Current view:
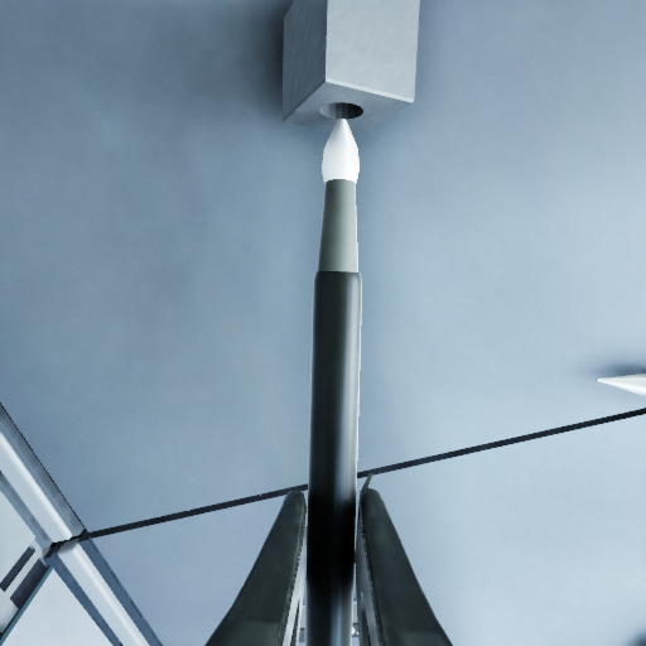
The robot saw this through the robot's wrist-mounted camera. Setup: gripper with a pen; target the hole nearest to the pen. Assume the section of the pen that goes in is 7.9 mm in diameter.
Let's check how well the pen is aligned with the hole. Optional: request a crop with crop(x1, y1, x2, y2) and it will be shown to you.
crop(210, 30, 440, 260)
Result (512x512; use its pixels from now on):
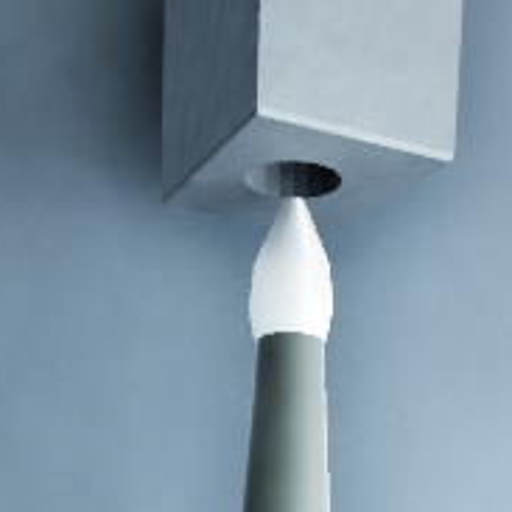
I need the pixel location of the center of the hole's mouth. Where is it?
(293, 180)
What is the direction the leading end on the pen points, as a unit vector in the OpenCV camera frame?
[0.02, -1.00, -0.06]
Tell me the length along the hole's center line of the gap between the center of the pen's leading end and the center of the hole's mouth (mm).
2.0
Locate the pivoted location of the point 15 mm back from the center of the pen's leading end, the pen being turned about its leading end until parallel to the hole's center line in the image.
(287, 364)
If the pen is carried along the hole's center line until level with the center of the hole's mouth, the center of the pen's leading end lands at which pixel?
(294, 180)
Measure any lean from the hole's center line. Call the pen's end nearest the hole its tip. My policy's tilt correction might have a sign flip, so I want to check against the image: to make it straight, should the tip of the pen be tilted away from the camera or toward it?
The tip should be tilted toward the camera.
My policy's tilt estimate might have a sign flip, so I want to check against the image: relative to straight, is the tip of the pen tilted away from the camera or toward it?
The tip is tilted away from the camera.
